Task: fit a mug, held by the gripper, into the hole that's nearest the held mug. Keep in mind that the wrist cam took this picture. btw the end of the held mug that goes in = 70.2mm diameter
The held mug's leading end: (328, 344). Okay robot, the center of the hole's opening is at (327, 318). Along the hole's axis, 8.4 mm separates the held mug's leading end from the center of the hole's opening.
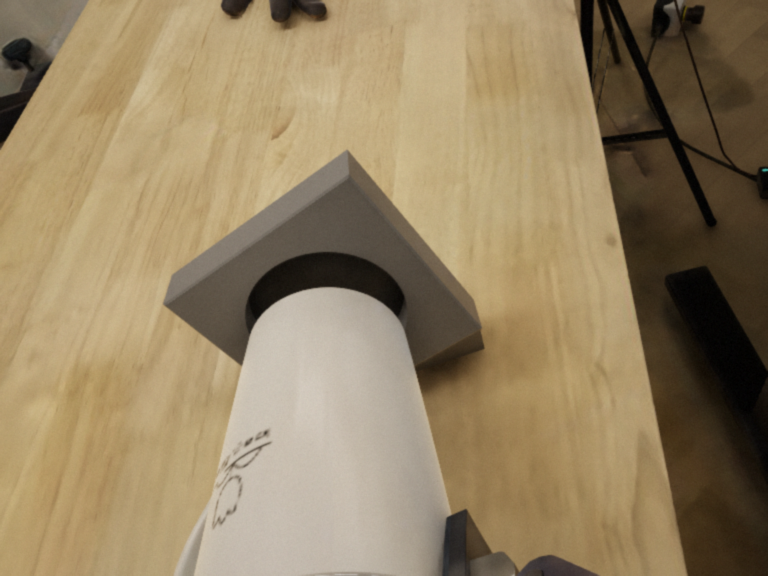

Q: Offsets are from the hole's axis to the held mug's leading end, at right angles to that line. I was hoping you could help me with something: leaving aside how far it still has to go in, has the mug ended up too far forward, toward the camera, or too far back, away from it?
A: back
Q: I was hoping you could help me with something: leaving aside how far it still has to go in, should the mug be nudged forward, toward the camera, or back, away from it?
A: forward
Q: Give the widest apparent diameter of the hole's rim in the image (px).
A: 162
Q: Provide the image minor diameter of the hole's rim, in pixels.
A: 123
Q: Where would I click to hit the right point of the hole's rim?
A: (407, 317)
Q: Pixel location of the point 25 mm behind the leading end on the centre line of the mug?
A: (328, 386)
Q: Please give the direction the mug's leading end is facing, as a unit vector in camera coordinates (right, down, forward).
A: [-0.08, -0.61, 0.79]
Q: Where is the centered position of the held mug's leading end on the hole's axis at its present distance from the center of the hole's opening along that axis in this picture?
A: (327, 331)
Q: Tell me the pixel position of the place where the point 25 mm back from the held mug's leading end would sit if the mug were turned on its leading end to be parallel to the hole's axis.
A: (328, 386)
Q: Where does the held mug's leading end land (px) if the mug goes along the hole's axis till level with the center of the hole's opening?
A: (328, 332)
